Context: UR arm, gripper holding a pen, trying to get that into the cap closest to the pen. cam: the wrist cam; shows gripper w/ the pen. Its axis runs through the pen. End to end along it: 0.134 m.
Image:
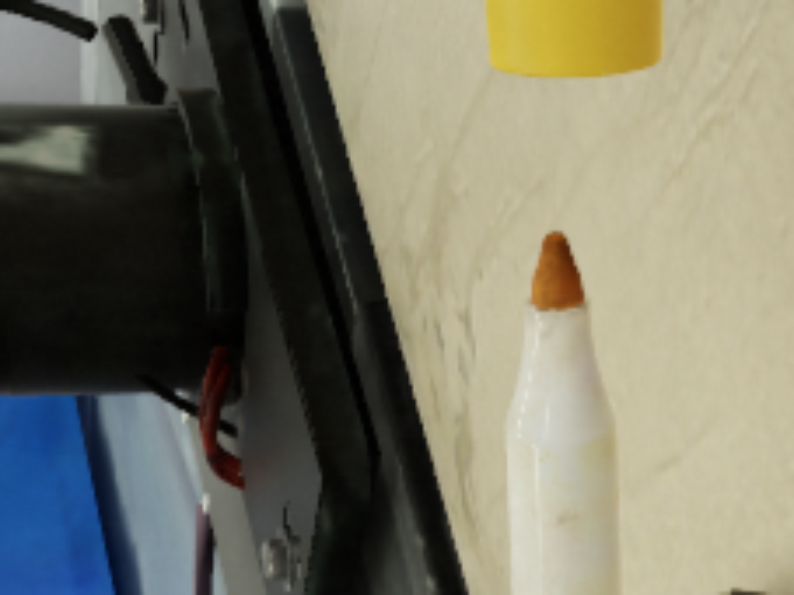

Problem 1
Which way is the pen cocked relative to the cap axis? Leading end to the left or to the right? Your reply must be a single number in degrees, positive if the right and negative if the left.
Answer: 1
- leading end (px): [555, 232]
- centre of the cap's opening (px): [576, 61]
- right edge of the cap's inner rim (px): [651, 58]
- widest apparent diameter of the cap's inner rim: 149 px
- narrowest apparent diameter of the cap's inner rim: 29 px
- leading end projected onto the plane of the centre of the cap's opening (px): [548, 63]
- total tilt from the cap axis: 4°
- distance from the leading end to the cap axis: 1.8 mm
